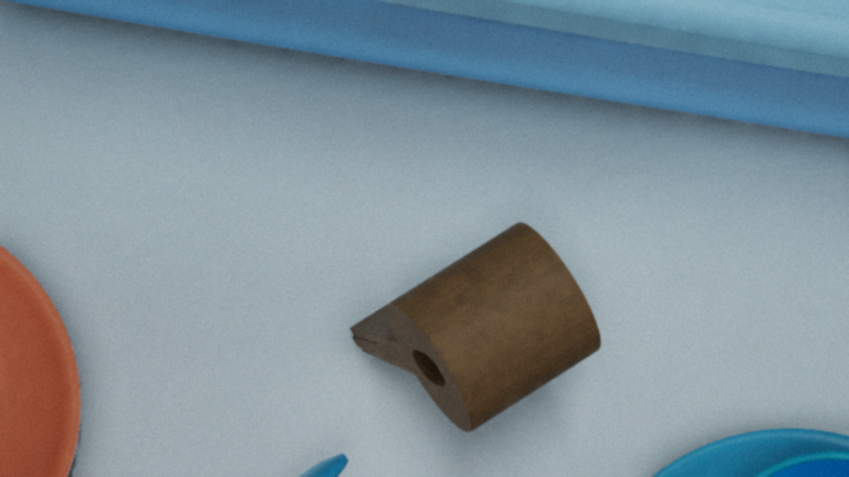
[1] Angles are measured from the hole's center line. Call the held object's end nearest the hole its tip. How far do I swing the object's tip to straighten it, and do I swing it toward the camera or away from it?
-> 4°, toward the camera
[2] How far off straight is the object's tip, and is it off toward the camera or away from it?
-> 4°, away from the camera
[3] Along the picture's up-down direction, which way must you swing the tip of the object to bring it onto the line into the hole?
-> Downward
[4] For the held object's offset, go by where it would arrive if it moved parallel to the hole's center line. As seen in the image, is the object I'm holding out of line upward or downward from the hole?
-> downward
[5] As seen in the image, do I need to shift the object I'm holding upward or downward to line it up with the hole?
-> upward
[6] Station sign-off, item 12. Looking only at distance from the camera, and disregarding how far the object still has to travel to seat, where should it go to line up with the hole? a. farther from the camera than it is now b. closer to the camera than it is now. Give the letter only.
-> a
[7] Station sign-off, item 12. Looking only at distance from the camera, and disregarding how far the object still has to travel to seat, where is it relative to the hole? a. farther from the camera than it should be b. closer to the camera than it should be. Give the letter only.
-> b
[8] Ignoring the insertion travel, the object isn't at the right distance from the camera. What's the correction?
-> Move it farther from the camera.
